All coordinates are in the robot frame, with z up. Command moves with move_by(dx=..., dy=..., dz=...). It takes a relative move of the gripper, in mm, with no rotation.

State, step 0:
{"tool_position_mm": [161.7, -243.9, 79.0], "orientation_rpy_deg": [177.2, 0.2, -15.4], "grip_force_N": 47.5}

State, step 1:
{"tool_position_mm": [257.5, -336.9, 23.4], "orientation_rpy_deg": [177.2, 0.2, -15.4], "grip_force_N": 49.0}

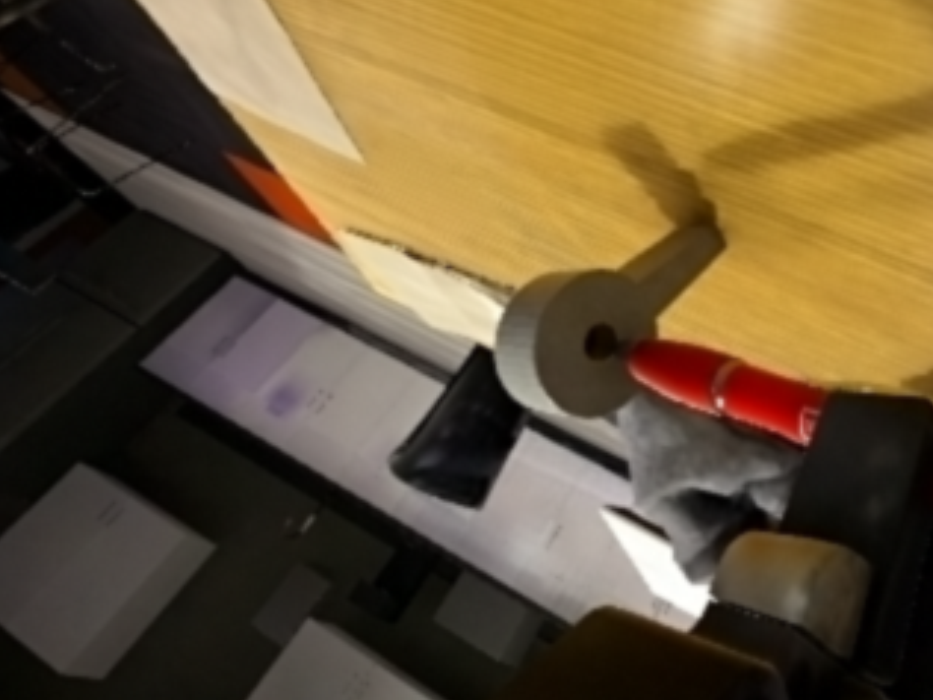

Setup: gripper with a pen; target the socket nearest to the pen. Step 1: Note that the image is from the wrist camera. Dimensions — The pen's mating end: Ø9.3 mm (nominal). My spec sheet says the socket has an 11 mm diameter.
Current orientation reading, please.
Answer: [177.2, 0.2, -15.4]
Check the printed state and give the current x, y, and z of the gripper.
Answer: [257.5, -336.9, 23.4]
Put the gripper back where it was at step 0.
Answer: move_by(dx=-95.8, dy=93.0, dz=55.6)
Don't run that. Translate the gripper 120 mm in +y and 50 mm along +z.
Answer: move_by(dx=0.0, dy=120.0, dz=50.0)
